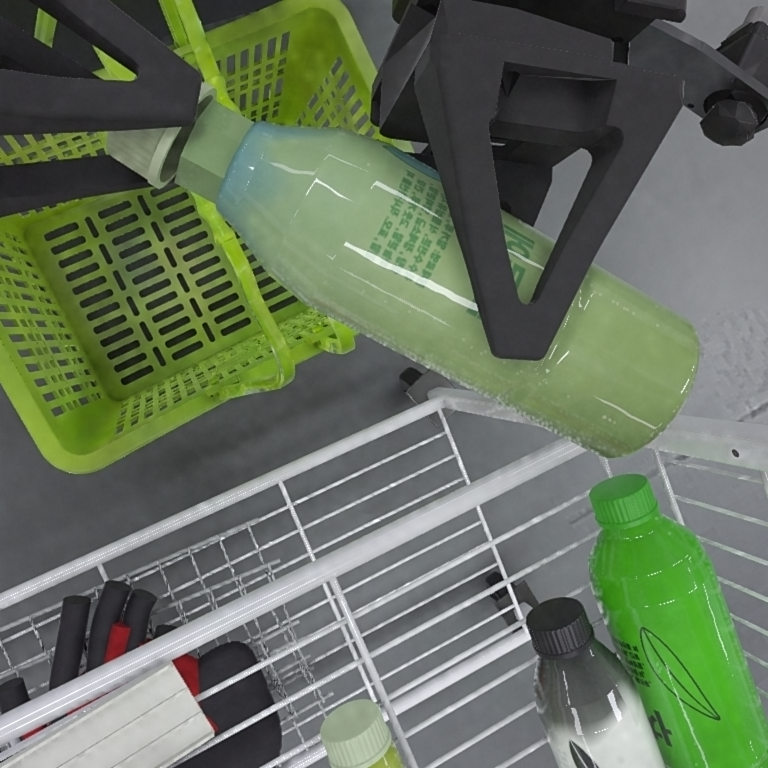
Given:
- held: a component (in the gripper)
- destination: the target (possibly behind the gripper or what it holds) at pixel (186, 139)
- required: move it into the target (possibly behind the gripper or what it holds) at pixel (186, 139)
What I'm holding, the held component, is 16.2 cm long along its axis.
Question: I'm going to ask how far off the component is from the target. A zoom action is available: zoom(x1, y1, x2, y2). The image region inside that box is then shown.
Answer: zoom(70, 10, 430, 370)
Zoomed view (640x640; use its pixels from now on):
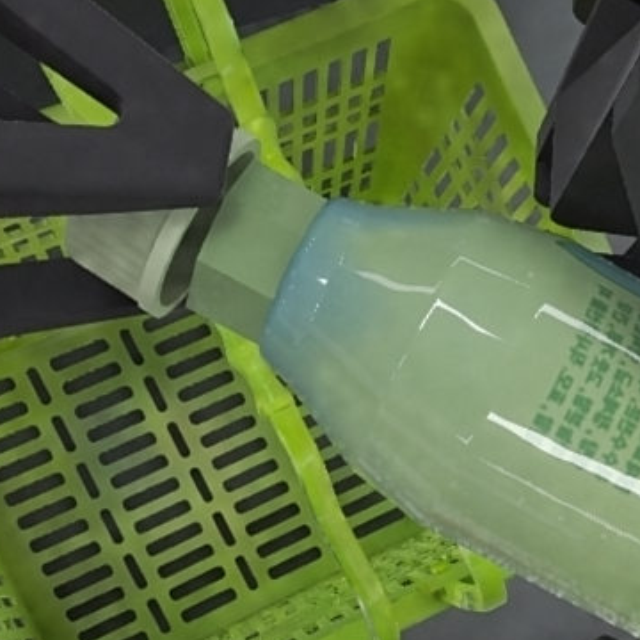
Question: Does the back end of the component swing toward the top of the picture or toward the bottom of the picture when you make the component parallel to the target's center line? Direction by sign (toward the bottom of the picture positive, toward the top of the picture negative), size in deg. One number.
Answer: 5
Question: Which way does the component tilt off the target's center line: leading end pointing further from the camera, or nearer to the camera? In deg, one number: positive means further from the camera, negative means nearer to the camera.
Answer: 1
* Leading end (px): [223, 237]
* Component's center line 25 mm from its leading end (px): [366, 315]
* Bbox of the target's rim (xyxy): [158, 149, 253, 306]
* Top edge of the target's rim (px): [253, 150]
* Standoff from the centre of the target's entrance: 3 mm
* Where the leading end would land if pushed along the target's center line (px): [208, 226]
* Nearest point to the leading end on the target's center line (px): [222, 239]
